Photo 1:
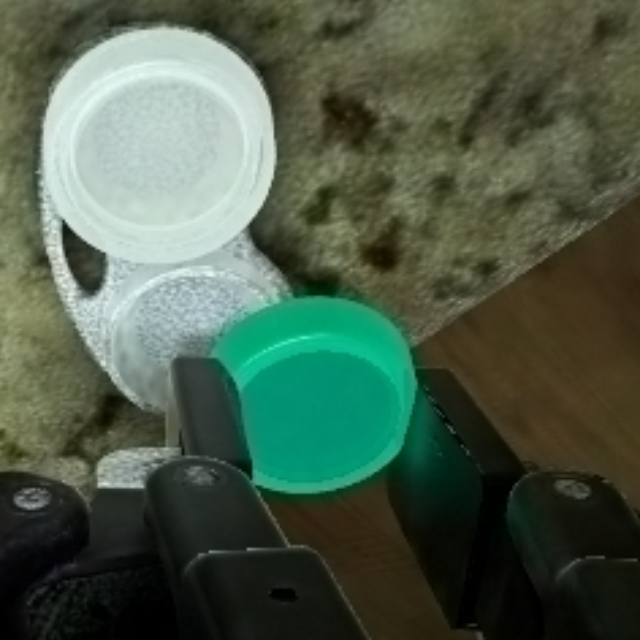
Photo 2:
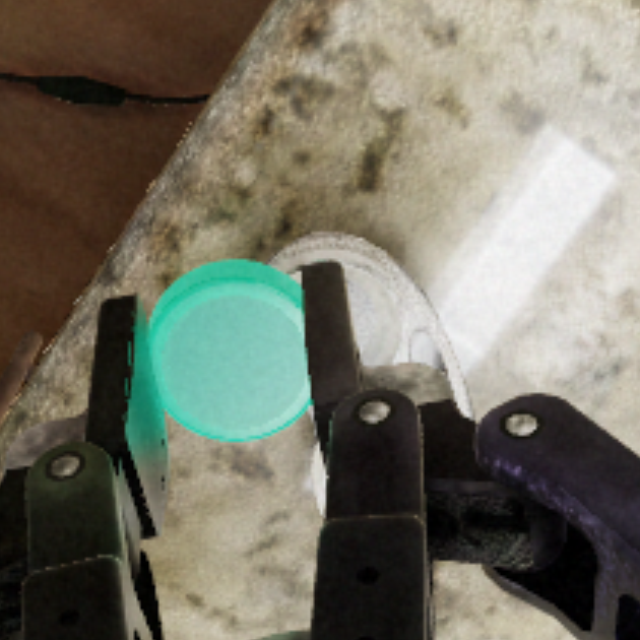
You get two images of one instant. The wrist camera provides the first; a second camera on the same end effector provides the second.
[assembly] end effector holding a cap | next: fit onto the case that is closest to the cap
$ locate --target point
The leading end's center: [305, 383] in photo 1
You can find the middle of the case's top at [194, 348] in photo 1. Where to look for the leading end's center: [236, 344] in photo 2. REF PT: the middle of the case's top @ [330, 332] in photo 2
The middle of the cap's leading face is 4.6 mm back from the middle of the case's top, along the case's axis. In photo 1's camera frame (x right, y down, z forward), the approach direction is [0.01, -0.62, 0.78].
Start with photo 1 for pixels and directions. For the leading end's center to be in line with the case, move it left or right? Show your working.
Leading end at [305, 383], case at [194, 348]
Gap along the axis ≈ 4.6 mm
Pushed straight on, it lands at [301, 364]
Its miss has a component of 102.8 px right
Scale that way ≈ 6.67 px/mm
Offset = 102.8 / 6.67 = 15.4 mm
=> left
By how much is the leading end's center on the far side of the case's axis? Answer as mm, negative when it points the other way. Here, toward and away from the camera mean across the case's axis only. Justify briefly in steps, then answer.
Photo 1: leading end at [305, 383], case at [194, 348]
Photo 2: leading end at [236, 344], case at [330, 332]
Let g be the gap along the axis, d the offset away from photo 1's camera, and s the offset to the right in photo 1
s ≈ 15.4 mm
In photo 1 it looks 7.0 mm out along the axis: 0.59 g + 0.8 d - 0.06 s = 7.0
In photo 2 it looks -0.6 mm out along the axis: 0.37 g - 0.9 d + 0.23 s = -0.6
Solving: g = 4.6 mm, d = 6.5 mm
=> 6.5
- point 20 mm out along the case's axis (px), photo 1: [203, 434]
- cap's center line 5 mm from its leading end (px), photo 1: [310, 404]
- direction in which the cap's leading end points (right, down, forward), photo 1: [0.00, -0.62, 0.79]
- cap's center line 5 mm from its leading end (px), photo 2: [235, 355]
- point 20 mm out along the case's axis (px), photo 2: [338, 377]
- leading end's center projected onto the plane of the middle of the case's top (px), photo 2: [236, 334]
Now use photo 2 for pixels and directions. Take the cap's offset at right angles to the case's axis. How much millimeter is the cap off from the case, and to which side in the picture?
16.7 mm to the left
